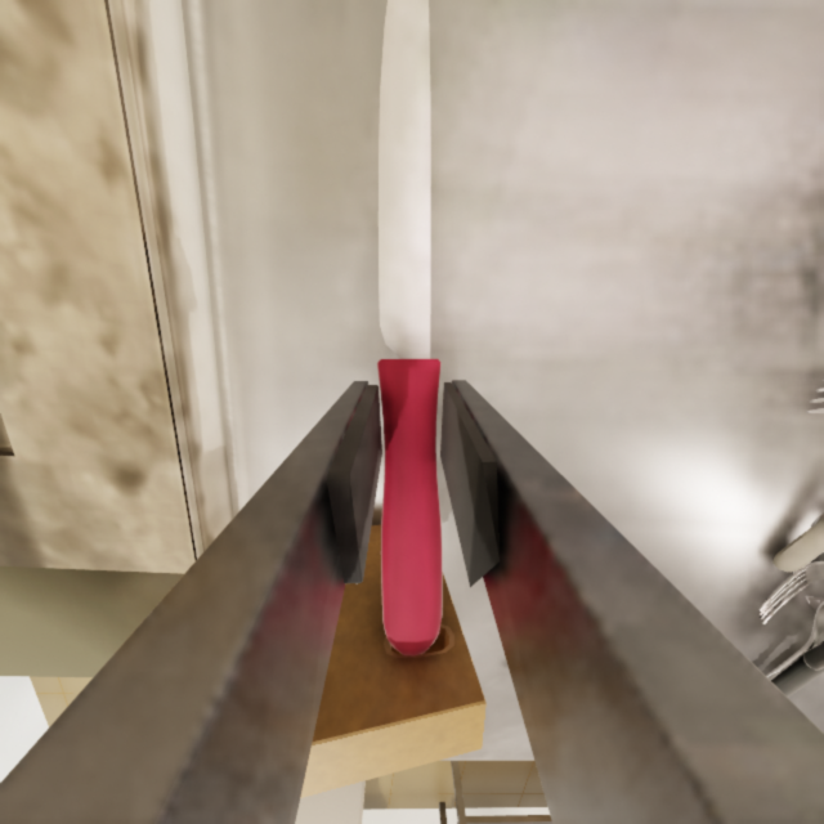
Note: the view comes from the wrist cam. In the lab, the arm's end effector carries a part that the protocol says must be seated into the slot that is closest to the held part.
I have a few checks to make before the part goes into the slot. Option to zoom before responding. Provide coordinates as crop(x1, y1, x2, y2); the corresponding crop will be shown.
crop(240, 420, 540, 720)
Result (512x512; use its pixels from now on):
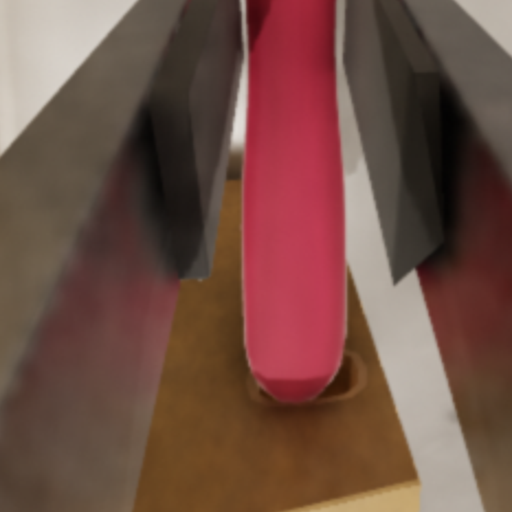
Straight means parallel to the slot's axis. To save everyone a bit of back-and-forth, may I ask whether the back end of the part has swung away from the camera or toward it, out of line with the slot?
Away
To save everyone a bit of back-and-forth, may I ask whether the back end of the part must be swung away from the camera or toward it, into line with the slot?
Toward
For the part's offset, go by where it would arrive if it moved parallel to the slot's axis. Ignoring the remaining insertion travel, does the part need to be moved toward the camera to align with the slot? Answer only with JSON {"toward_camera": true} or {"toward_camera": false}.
{"toward_camera": false}
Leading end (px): [296, 391]
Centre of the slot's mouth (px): [307, 375]
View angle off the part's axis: 37°
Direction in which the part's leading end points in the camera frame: [0.01, 0.98, 0.18]
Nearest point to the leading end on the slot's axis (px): [307, 371]
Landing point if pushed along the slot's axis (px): [296, 395]
